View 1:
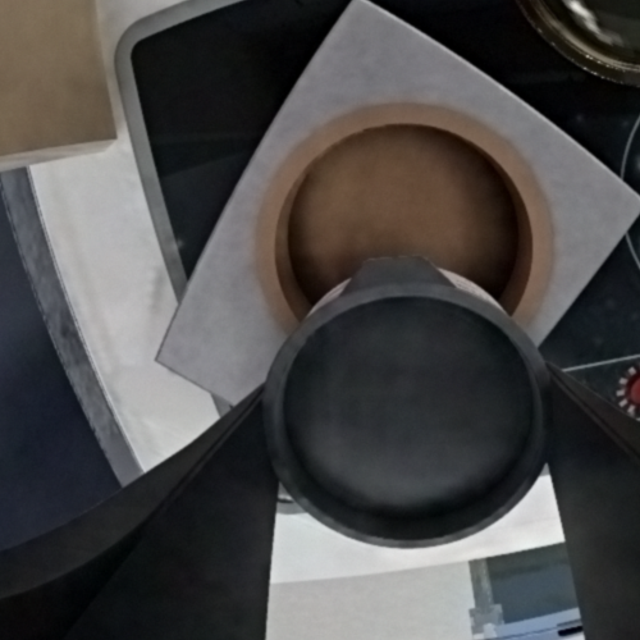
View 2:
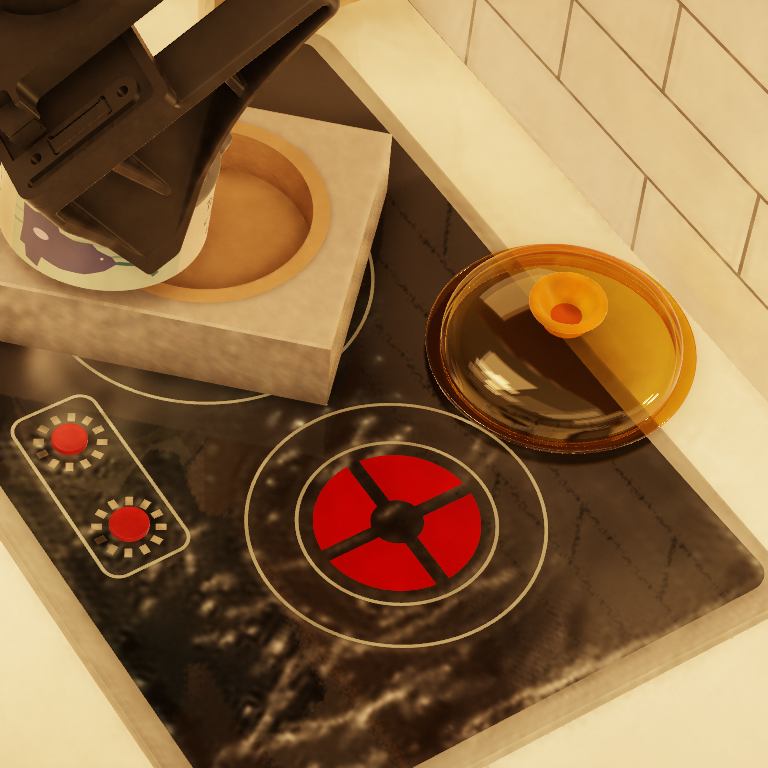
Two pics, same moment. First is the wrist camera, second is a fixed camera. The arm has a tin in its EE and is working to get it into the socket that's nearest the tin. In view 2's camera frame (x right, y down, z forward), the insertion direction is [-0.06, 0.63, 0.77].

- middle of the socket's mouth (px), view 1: [404, 255]
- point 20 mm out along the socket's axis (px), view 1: [405, 276]
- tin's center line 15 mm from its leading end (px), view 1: [408, 407]
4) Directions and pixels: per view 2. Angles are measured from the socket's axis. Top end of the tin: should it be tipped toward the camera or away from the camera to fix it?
toward
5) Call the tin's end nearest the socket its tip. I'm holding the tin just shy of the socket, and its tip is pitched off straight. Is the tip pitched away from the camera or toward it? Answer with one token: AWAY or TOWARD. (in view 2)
TOWARD
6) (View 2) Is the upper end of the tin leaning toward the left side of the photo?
No
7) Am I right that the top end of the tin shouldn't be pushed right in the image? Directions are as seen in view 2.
Yes
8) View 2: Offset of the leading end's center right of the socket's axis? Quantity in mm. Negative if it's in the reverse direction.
-31
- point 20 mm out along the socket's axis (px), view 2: [205, 163]
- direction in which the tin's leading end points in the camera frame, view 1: [-0.02, -0.32, 0.95]
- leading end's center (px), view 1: [407, 385]
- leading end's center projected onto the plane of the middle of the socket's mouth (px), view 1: [407, 370]
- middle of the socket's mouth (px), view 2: [204, 207]
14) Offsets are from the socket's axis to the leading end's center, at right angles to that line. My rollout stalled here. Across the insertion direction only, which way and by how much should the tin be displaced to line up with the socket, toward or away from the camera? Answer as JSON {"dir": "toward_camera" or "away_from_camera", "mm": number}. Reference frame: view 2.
{"dir": "away_from_camera", "mm": 11}
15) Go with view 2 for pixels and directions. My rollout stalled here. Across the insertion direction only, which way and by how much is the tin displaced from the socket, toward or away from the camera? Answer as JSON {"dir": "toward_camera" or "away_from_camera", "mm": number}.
{"dir": "toward_camera", "mm": 11}
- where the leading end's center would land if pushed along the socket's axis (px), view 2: [103, 234]
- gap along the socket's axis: 9 mm
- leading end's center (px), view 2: [103, 215]
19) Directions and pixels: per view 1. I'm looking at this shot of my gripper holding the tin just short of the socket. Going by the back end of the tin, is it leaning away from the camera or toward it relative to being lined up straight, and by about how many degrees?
Toward the camera, 7°
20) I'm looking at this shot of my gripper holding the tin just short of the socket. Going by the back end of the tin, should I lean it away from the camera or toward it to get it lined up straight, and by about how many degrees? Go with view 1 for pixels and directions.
Away from the camera, 7°
